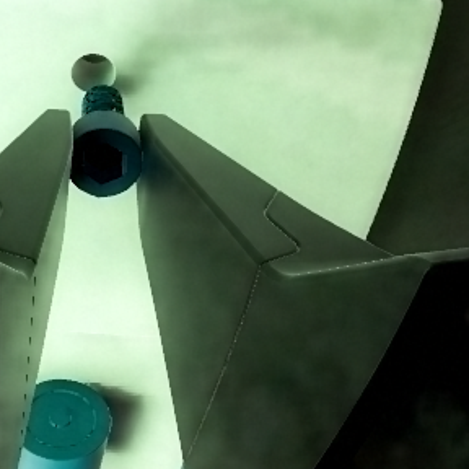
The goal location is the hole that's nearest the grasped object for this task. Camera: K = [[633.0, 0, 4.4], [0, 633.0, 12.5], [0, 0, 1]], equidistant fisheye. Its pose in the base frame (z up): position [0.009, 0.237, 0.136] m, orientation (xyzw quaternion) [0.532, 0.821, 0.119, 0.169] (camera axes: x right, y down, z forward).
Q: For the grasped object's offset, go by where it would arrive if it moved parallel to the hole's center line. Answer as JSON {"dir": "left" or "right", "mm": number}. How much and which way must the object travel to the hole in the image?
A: {"dir": "left", "mm": 2}

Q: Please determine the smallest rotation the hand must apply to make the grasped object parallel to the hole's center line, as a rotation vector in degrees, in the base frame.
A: [-3, 8, 0]

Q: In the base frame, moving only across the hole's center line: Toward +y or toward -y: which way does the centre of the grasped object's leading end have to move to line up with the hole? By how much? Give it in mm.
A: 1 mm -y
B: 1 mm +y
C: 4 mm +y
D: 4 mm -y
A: D

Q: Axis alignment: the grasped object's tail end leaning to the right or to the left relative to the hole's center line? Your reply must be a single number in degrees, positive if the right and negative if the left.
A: 0.5

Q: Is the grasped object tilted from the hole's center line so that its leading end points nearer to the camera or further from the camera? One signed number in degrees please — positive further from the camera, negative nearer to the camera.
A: 8.7

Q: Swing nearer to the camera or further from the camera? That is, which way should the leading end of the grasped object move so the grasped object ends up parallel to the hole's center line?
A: nearer

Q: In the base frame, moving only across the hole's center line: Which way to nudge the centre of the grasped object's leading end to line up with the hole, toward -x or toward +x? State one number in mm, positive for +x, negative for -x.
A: -3

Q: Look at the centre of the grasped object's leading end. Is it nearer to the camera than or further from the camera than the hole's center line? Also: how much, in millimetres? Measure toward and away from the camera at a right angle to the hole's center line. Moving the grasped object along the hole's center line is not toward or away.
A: further, 4 mm

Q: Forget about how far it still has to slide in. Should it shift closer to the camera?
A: Yes
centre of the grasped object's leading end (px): (102, 102)
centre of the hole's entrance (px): (93, 74)
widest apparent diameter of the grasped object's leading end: 41 px
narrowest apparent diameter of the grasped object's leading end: 38 px
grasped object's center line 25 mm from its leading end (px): (102, 157)
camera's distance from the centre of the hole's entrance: 13.1 cm
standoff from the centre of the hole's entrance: 4 mm
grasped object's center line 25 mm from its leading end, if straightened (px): (100, 176)
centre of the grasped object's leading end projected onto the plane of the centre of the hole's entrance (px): (102, 92)
